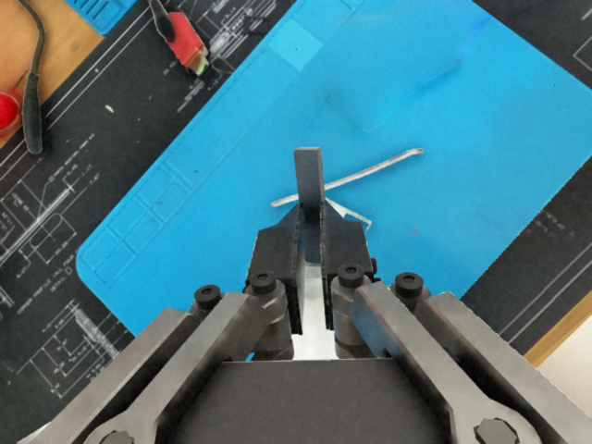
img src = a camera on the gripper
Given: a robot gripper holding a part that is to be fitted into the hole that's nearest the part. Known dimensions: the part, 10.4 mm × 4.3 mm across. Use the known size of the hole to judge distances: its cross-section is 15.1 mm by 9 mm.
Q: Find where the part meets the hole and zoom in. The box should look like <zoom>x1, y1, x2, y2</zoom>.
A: <zoom>270, 170, 400, 300</zoom>
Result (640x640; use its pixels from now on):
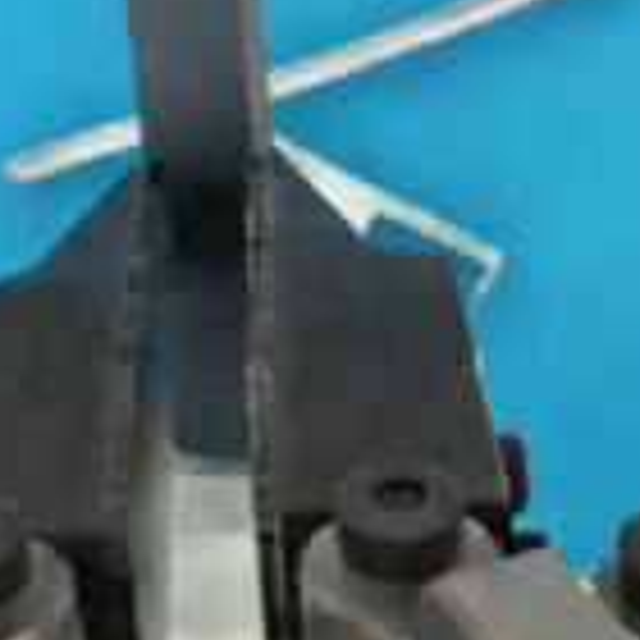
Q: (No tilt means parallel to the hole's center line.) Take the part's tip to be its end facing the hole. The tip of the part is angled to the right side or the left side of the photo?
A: It is angled to the right side.
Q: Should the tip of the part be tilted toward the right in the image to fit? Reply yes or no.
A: no
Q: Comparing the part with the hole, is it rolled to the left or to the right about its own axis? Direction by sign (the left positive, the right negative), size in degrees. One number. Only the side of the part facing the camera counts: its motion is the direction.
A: 19
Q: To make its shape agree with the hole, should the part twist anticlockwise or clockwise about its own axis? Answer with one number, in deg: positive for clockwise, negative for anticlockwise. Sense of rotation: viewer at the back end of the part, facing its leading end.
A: -19
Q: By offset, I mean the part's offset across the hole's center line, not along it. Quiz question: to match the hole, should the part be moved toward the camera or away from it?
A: Toward it
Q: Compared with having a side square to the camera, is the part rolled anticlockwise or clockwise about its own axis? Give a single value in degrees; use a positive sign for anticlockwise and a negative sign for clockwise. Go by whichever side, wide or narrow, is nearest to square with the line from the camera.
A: -25
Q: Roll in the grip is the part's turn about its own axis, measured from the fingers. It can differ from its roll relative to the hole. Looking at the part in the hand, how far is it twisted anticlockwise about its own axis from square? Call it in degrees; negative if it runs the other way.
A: -23
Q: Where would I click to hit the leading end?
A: (236, 450)
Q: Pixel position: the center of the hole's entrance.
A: (208, 505)
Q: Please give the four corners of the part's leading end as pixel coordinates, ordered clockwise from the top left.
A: (191, 430), (301, 446), (283, 472), (171, 455)
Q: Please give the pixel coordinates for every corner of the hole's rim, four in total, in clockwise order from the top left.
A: (126, 476), (298, 478), (295, 536), (114, 533)
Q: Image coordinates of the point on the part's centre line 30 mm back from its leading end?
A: (204, 130)
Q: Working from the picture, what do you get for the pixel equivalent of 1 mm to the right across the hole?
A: 11.8
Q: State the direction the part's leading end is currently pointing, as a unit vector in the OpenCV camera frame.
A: [0.11, 0.90, 0.43]
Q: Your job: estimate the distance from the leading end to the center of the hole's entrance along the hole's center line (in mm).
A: 2.4 mm
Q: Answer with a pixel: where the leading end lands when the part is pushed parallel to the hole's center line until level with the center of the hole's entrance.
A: (237, 474)
